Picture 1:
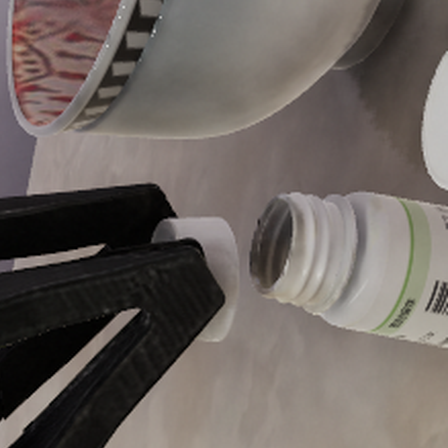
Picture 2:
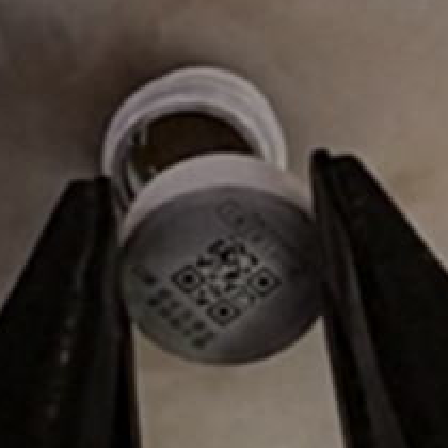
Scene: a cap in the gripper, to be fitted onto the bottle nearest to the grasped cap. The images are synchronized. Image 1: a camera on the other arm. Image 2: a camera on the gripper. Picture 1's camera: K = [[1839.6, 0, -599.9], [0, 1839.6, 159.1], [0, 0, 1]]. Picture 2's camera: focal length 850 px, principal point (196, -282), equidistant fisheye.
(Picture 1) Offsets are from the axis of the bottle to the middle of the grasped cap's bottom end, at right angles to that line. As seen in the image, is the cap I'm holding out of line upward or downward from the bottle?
downward

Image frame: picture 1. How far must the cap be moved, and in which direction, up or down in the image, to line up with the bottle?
9 mm up

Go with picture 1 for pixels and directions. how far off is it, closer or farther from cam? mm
closer, 1 mm

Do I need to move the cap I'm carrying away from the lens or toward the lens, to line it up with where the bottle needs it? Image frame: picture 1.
I need to move it away from the lens.

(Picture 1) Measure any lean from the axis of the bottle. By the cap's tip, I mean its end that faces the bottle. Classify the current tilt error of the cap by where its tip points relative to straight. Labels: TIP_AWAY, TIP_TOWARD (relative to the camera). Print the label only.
TIP_TOWARD

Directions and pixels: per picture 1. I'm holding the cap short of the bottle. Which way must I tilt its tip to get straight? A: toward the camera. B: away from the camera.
B

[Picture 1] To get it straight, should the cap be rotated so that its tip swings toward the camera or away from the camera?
Away from the camera

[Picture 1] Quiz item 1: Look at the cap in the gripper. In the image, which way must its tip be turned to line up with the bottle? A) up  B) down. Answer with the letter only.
B
